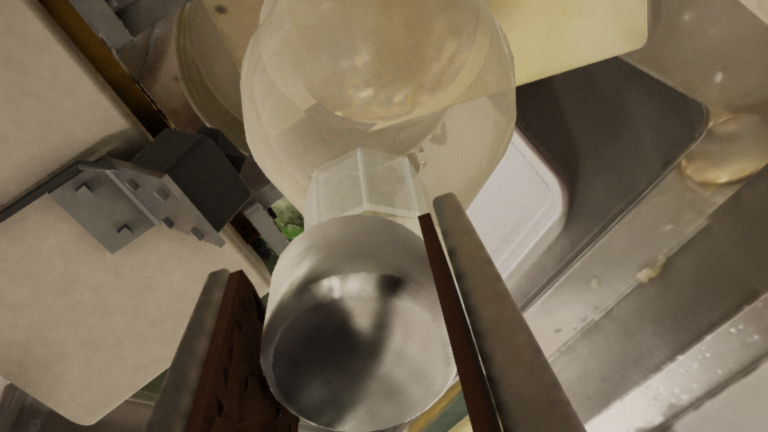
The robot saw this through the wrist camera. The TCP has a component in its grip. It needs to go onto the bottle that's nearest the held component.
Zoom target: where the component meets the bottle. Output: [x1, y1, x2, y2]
[140, 72, 500, 432]
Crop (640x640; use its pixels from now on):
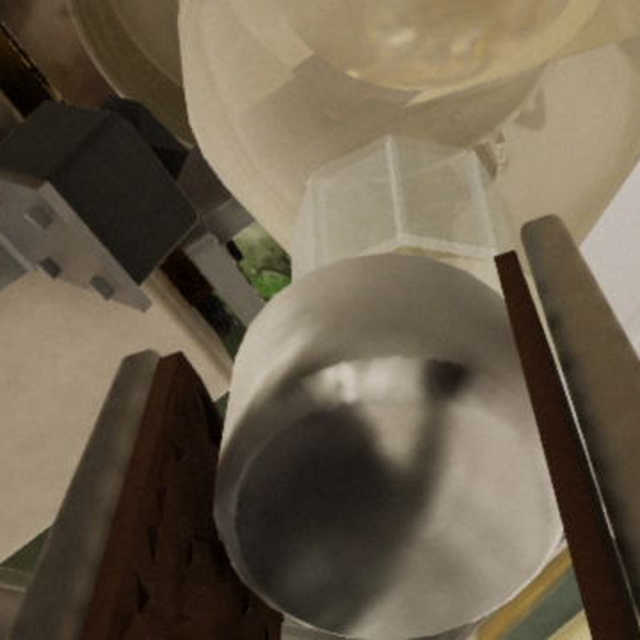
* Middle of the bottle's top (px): [413, 327]
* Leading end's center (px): [386, 389]
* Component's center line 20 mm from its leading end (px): [394, 524]
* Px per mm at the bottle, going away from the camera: 7.0
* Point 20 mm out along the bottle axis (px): [433, 489]
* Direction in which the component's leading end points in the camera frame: [-0.07, -0.45, 0.89]
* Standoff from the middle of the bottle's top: 5.6 mm
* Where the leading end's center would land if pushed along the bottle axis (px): [382, 347]
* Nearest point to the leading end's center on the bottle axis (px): [418, 368]

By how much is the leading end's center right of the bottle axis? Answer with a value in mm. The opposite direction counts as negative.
-3.4

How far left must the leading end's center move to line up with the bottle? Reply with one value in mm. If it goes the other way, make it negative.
-3.4

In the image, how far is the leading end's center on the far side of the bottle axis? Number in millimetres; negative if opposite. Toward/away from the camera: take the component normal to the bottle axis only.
2.5

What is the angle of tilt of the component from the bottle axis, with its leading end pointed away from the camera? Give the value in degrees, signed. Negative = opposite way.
15

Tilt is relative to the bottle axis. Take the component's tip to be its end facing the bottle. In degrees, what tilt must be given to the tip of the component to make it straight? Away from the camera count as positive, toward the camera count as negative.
-15°

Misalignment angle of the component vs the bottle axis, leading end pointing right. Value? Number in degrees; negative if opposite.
1
